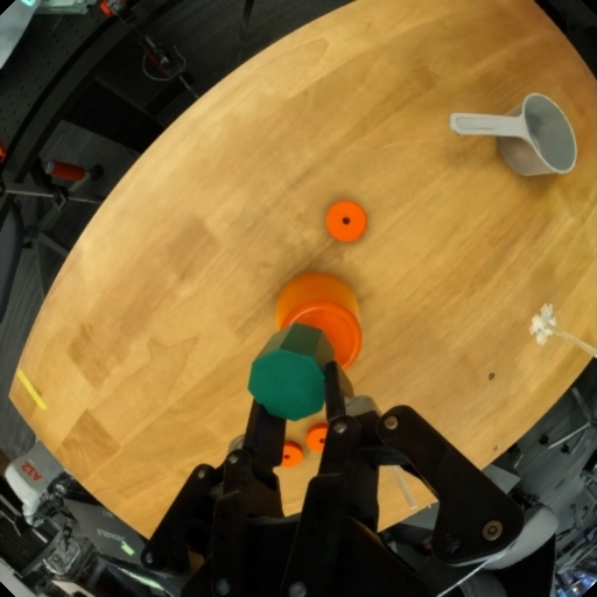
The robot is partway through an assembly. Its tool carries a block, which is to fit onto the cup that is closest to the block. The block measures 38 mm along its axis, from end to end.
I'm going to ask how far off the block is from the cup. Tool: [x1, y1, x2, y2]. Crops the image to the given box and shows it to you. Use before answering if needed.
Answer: [230, 220, 460, 450]
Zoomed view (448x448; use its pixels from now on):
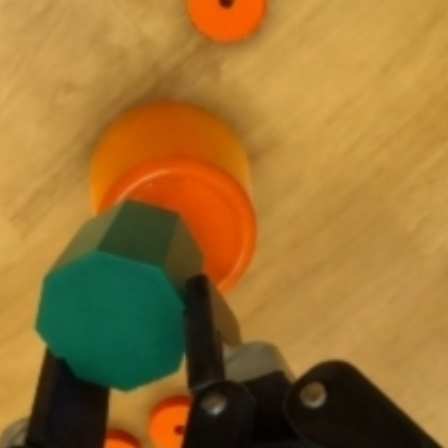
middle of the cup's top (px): [176, 241]
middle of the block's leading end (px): [138, 261]
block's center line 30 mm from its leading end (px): [118, 310]
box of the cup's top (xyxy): [100, 166, 251, 309]
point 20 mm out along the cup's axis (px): [179, 263]
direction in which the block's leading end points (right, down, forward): [0.17, -0.23, 0.96]
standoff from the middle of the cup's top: 23 mm
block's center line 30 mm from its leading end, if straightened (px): [135, 306]
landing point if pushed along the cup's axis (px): [140, 235]
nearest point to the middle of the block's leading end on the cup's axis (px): [179, 267]

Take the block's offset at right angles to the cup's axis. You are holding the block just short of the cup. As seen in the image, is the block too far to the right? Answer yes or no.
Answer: No

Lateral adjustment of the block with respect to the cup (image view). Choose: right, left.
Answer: Right

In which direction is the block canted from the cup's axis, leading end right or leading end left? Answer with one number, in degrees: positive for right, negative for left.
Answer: +8

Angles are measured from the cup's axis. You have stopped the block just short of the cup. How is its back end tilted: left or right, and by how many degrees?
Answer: Left, 8°
